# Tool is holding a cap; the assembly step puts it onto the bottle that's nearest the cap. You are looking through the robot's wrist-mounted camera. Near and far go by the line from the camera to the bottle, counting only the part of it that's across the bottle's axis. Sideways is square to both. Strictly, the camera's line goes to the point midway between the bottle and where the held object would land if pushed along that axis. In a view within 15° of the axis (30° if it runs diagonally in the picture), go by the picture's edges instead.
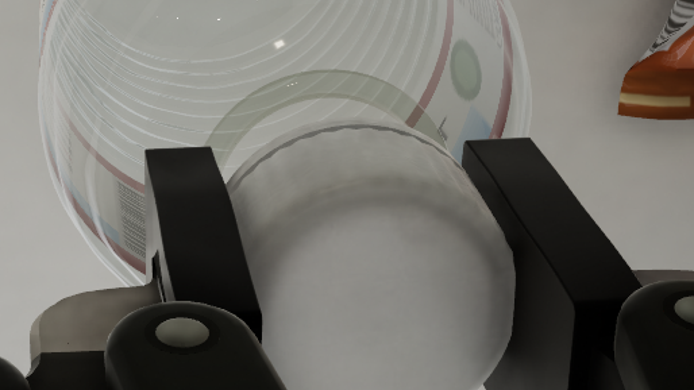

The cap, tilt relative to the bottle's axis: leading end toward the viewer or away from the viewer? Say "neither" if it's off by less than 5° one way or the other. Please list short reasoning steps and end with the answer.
Leading end at (344, 248)
10 mm back along its center line: (362, 291)
If it were straight, that would be at (362, 289)
The difference has a component of 1.8 px away from the viewer
At about 9.39 px/mm, that's 1.8 / 9.39 = 0.2 mm
Its rear end leans asin(0.2 / 10) = 1° that way, so its leading end points toward the viewer
Answer: neither
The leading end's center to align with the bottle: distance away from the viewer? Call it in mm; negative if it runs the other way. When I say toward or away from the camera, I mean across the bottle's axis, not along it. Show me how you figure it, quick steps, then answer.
Leading end at (344, 248), bottle at (324, 199)
Gap along the axis ≈ 18.1 mm
Pushed straight on, it lands at (317, 186)
Its miss has a component of 15.4 px toward the viewer
Scale that way ≈ 8.24 px/mm
Offset = 15.4 / 8.24 = 1.9 mm
Answer: 1.9
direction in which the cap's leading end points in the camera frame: [-0.03, -0.38, 0.92]
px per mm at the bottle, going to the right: 9.0
